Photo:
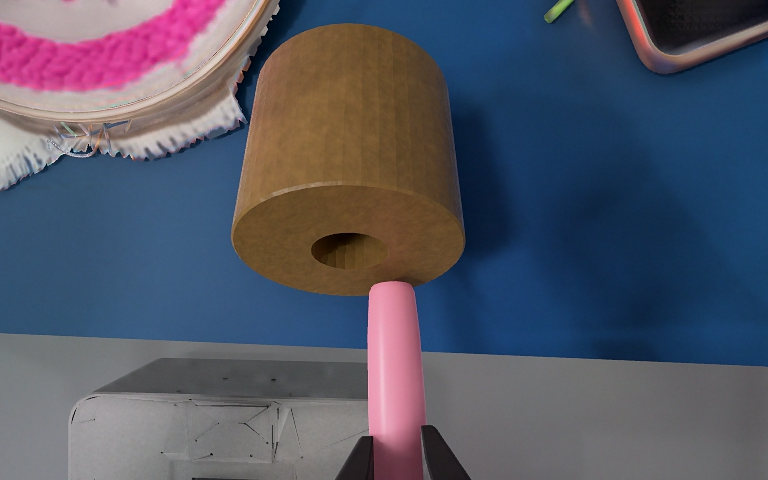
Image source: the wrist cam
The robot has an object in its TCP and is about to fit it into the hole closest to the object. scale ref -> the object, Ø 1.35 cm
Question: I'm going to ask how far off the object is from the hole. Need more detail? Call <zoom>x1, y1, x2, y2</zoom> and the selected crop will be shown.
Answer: <zoom>170, 130, 520, 480</zoom>
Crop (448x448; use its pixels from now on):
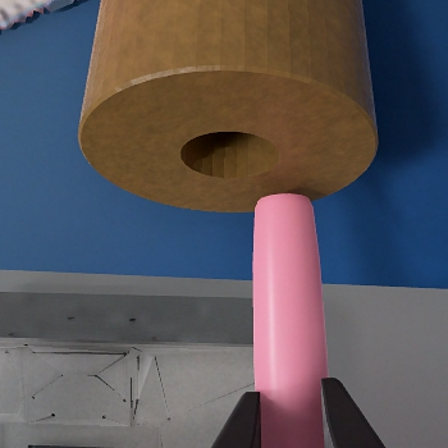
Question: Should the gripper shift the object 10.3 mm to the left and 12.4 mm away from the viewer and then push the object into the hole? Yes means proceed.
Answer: No. That move goes the wrong way. Tilt the object's rear end 8° toward the viewer, pivoting on its leading end. Shift the object 10.3 mm to the left and 12.4 mm toward the viewer. Then push it straight in.
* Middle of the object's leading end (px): (283, 201)
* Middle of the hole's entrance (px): (230, 156)
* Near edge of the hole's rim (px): (228, 131)
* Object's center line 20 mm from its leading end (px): (288, 302)
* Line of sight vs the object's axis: 74°
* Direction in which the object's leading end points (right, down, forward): [-0.04, -0.93, 0.37]
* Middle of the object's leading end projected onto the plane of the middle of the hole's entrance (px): (283, 184)
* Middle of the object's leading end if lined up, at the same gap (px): (229, 174)
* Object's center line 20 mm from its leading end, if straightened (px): (285, 300)
